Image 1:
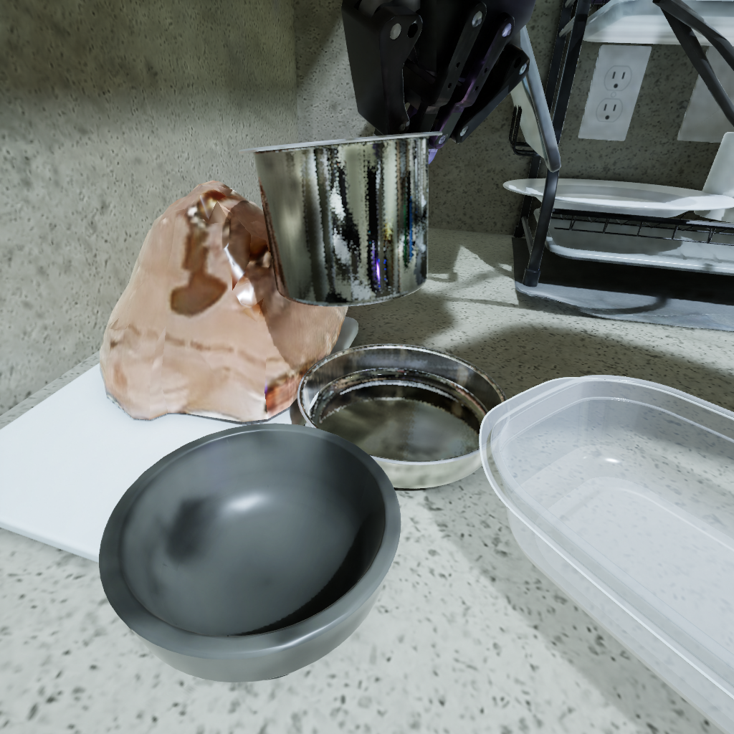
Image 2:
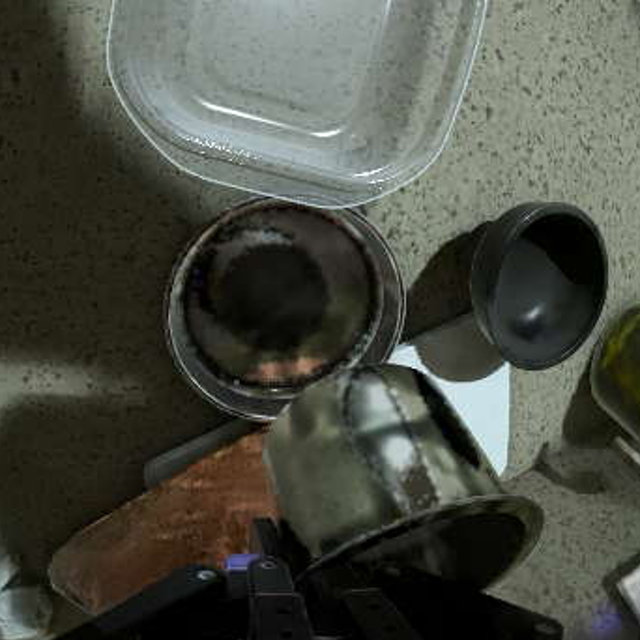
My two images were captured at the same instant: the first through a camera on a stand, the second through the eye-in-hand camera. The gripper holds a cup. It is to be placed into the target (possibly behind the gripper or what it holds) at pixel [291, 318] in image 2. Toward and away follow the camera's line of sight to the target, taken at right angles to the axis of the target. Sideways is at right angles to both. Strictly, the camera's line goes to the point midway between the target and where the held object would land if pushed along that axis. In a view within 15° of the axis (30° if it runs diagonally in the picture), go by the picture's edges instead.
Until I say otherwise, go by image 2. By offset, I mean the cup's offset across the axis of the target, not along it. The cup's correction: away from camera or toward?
Toward the camera.
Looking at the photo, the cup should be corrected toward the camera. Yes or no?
Yes
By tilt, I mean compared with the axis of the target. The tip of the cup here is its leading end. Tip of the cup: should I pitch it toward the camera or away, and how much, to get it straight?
Away, 6.6°
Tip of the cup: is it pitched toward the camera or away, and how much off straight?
Toward, 6.6°
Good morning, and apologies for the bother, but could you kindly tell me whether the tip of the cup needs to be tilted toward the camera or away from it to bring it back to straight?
Away
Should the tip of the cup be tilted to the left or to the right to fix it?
The tip should be tilted to the left.
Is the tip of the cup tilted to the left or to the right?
The tip is tilted to the right.
